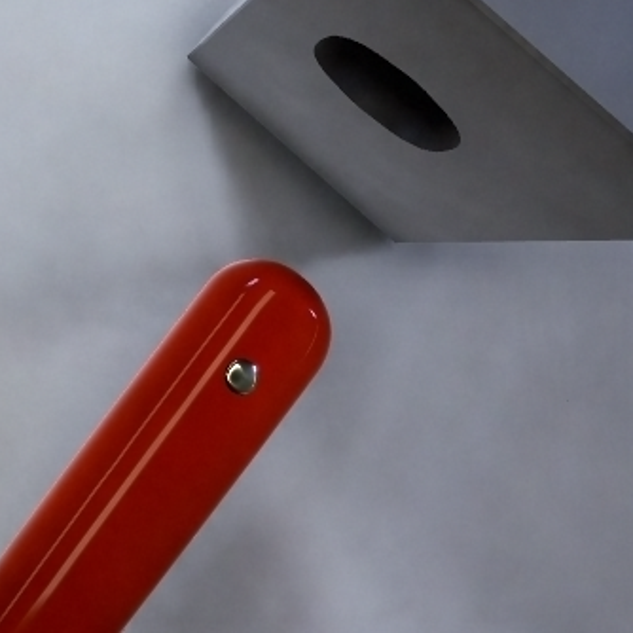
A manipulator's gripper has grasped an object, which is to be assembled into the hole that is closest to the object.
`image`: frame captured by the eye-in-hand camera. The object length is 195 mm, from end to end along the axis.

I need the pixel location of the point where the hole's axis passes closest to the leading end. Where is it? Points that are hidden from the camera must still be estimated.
(266, 243)
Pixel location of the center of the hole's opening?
(384, 94)
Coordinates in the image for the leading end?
(299, 276)
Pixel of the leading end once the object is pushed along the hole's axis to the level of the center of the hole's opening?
(414, 128)
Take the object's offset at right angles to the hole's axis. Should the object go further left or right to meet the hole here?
left
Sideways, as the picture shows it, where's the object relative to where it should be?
Too far right
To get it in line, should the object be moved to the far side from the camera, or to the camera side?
To the camera side, 4 mm.
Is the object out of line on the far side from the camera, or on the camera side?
On the far side from the camera, 4 mm.
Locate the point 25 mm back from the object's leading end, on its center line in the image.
(191, 418)
